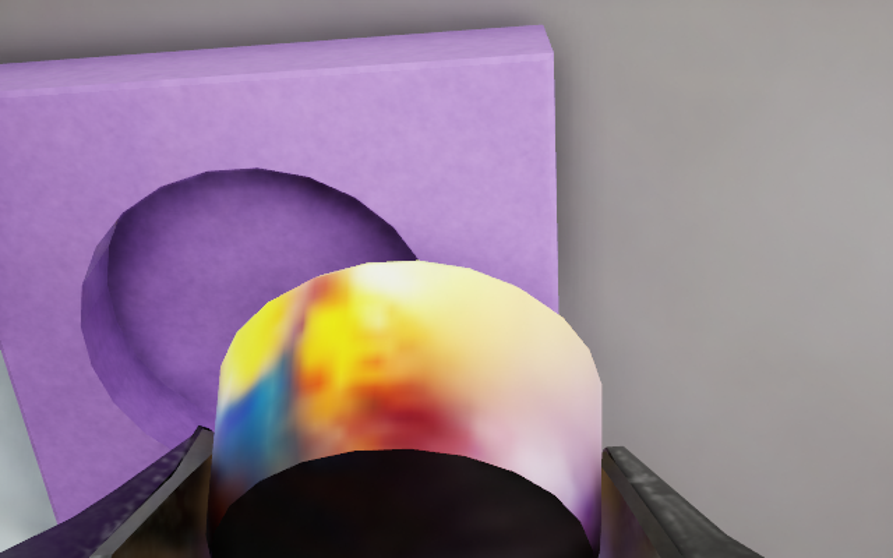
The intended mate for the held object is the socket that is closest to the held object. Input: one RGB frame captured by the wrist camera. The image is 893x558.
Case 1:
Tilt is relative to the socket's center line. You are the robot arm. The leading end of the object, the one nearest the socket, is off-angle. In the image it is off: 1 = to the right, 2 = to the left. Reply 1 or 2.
2
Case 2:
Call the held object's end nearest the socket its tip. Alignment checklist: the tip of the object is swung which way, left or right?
left
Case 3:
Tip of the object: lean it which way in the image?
Right
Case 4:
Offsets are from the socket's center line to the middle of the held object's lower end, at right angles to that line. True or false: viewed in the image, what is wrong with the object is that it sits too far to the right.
True
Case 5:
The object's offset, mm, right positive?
24 mm
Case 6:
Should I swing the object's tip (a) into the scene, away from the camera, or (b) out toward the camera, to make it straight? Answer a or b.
a
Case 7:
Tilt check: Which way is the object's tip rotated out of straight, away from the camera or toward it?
The tip is rotated 13.1° toward the camera.
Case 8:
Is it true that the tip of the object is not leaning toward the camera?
No
